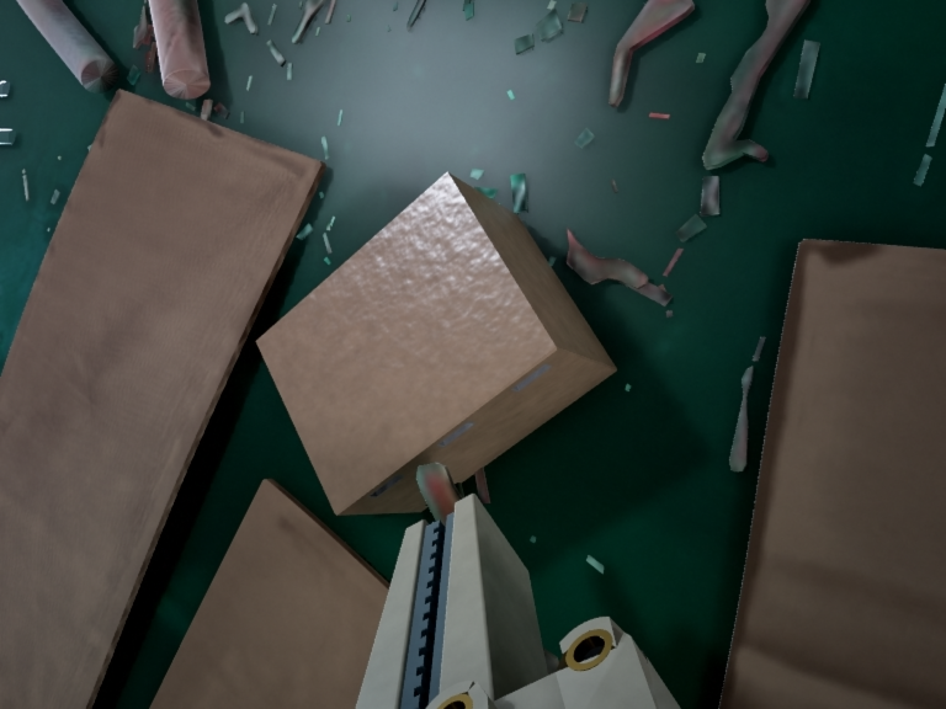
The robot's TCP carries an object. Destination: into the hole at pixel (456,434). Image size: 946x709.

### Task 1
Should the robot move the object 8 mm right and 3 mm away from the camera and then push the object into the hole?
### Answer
No. Tilt the object's rear end 8 degrees toward the camera, pivoting on its leading end. Roll it 10 degrees counterclockwise, as seen from its rear end. Then make that move, and push it straight in.

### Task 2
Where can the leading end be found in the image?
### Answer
(424, 463)

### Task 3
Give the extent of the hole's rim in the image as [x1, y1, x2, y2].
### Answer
[438, 423, 474, 445]

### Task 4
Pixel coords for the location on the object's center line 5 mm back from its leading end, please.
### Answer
(436, 484)

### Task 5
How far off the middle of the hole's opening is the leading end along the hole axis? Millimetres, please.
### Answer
3 mm

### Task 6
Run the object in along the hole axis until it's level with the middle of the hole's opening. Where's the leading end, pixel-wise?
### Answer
(417, 449)
